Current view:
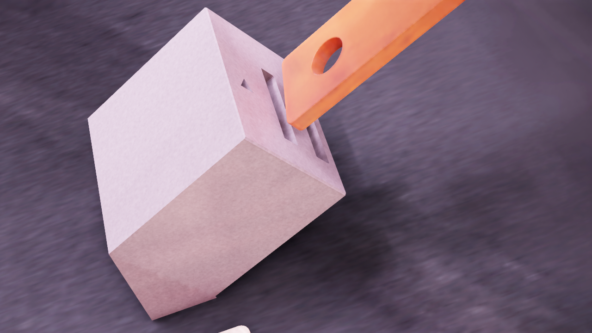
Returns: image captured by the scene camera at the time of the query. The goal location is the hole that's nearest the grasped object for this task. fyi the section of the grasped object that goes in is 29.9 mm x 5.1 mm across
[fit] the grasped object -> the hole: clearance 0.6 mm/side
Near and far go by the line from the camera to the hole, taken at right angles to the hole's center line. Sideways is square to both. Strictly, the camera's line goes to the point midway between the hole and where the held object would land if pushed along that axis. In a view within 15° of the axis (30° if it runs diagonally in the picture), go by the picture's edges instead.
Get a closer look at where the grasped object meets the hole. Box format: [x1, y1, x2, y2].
[200, 0, 460, 260]
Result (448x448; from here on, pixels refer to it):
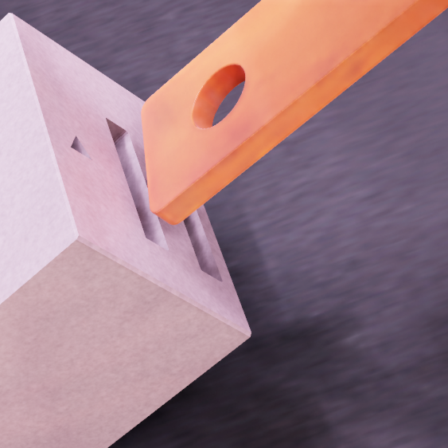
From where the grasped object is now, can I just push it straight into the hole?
No. Tilt the grasped object's tail end 6.0° further from the camera, pivoting on its leading end. Turn it 9.0° anticlockwise, as seen from its tail end. Then slide it straight in.
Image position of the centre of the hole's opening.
(136, 182)
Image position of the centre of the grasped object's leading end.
(154, 167)
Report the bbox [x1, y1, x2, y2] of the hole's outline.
[105, 117, 169, 251]
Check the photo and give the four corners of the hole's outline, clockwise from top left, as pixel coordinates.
(105, 117), (128, 131), (169, 251), (145, 237)
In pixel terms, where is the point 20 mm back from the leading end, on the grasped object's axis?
(235, 99)
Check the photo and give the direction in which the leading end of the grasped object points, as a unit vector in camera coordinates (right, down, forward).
[-0.69, 0.54, 0.48]
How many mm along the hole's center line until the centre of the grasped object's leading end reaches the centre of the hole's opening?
4 mm
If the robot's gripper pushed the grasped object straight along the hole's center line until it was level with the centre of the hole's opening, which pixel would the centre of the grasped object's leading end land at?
(136, 182)
